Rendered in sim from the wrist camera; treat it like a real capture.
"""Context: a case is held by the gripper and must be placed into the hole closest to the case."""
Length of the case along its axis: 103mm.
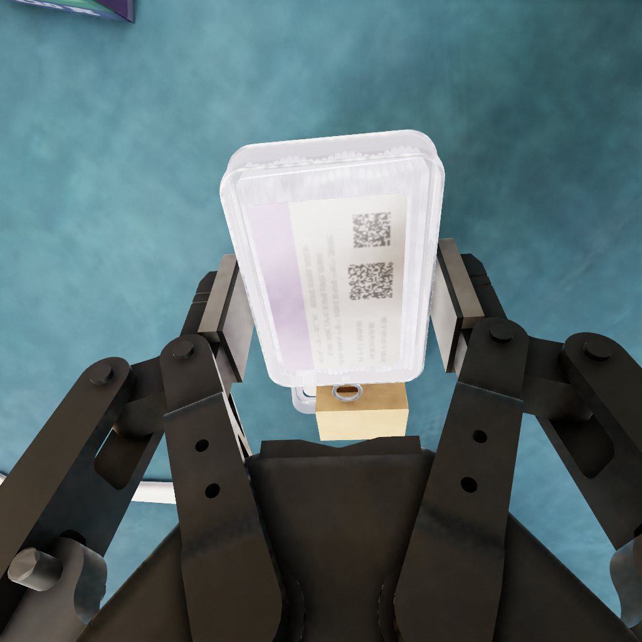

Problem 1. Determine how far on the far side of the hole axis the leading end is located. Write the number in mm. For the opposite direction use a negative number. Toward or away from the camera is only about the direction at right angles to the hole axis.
-6.2
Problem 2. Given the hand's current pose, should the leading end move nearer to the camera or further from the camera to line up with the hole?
further
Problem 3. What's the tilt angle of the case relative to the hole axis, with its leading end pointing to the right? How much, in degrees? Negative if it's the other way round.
+1
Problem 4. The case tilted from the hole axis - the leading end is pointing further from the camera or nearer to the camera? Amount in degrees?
7 degrees nearer
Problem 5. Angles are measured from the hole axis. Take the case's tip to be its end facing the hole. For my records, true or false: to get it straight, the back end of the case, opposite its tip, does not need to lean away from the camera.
True
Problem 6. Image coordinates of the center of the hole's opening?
[346, 389]
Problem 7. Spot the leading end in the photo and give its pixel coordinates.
[348, 400]
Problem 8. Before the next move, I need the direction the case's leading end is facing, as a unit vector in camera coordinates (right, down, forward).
[0.10, 0.75, 0.65]
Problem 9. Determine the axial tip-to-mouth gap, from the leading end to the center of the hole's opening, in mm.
1.2
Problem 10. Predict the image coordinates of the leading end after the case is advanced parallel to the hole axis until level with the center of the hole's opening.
[348, 402]
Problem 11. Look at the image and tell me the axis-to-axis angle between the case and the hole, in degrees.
7
